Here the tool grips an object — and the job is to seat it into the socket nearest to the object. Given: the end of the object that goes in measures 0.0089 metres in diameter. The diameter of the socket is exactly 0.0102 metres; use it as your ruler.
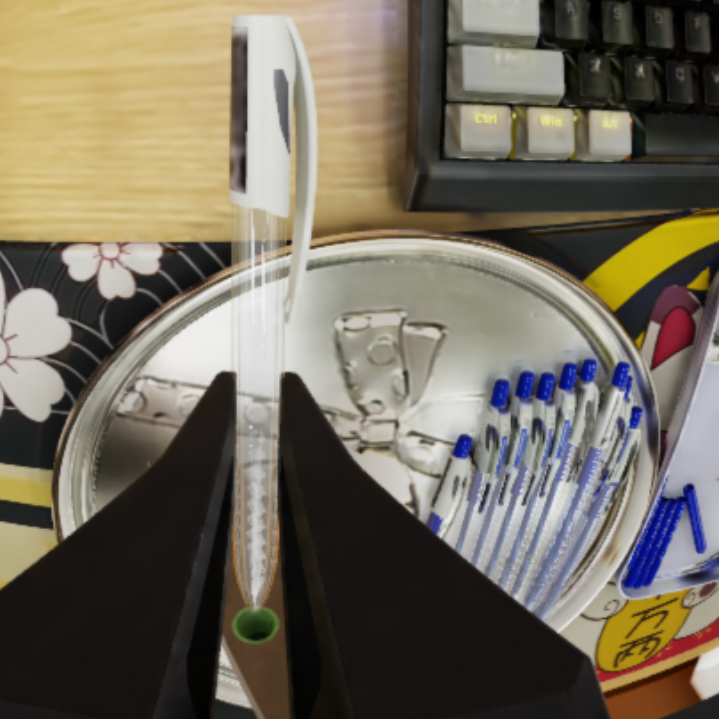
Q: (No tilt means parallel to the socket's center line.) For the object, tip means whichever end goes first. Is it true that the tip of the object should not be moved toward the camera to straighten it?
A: Yes
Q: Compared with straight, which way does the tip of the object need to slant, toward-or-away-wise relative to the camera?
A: Away from the camera
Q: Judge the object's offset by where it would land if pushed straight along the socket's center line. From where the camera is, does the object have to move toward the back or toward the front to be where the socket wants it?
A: back
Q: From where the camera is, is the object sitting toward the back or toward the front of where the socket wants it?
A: front
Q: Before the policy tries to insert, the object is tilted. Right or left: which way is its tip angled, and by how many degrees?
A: Left, 6 degrees
